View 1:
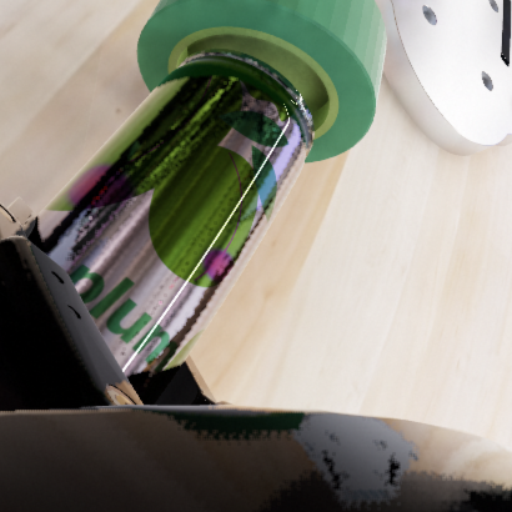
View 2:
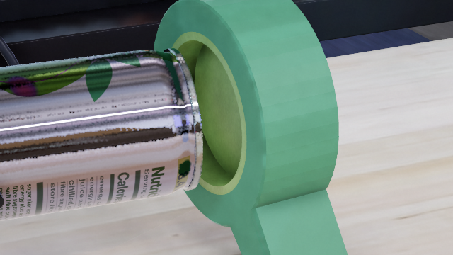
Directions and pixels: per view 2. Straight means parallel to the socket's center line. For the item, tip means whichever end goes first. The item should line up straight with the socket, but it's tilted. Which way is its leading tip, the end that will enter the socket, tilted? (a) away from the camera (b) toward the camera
b
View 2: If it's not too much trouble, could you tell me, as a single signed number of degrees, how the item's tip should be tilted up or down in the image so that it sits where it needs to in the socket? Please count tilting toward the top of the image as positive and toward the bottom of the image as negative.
+5°
